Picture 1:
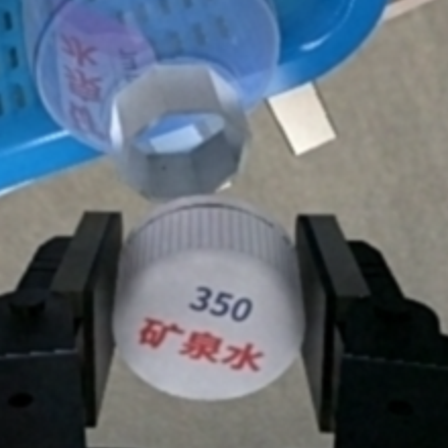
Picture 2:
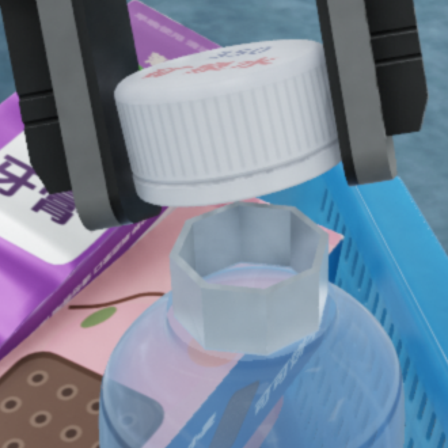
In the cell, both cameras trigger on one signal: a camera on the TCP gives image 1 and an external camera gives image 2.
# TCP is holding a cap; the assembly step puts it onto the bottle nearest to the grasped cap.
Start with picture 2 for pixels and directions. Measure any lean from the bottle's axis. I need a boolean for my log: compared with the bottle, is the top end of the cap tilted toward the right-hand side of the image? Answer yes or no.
no

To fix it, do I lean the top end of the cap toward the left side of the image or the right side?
Right side

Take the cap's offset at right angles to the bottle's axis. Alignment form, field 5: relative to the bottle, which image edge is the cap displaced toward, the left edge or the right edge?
Left edge

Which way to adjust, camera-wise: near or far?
Far.

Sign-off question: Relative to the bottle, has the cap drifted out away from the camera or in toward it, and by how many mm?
In toward the camera, 8.4 mm

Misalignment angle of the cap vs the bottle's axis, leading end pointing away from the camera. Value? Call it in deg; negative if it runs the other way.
-16

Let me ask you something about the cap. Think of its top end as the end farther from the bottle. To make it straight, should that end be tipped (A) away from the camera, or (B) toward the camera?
B
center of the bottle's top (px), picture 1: [186, 157]
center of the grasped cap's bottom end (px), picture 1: [208, 268]
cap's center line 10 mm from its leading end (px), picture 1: [208, 305]
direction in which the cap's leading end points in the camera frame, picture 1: [0.01, -0.45, 0.89]
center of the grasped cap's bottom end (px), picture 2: [244, 168]
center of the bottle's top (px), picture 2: [251, 244]
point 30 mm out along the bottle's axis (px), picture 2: [248, 90]
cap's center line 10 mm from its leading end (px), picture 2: [230, 107]
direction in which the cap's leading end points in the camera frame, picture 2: [0.16, 0.95, 0.27]
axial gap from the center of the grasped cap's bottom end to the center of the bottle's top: 20.7 mm
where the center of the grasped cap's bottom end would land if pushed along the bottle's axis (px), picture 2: [246, 274]
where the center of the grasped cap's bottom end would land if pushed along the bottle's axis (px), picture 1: [186, 187]
